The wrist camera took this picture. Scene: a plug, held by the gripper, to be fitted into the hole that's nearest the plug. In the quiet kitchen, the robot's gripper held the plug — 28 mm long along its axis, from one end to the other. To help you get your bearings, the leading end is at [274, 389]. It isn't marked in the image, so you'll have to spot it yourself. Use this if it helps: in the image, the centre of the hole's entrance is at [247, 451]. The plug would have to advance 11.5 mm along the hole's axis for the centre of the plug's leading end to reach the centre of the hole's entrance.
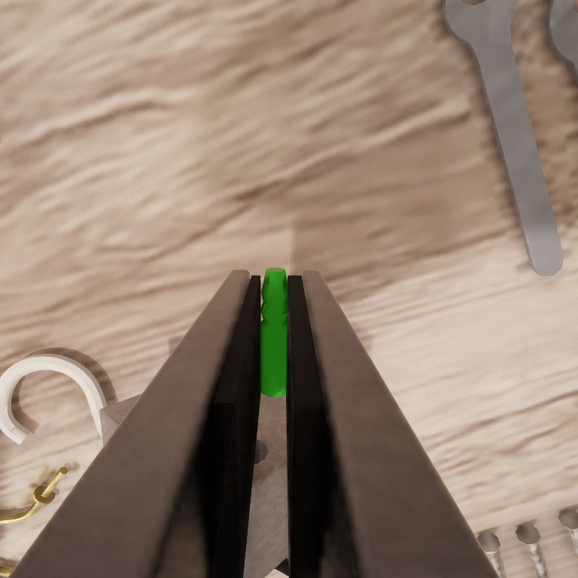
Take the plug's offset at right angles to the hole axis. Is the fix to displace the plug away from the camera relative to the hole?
No

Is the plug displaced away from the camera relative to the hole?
Yes

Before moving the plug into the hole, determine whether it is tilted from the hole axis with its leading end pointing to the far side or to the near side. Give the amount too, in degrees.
1° to the far side

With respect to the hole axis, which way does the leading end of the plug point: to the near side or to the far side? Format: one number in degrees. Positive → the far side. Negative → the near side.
1
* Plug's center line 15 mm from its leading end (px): [275, 328]
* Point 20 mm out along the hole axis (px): [246, 367]
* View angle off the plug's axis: 60°
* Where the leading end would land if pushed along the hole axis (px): [274, 433]
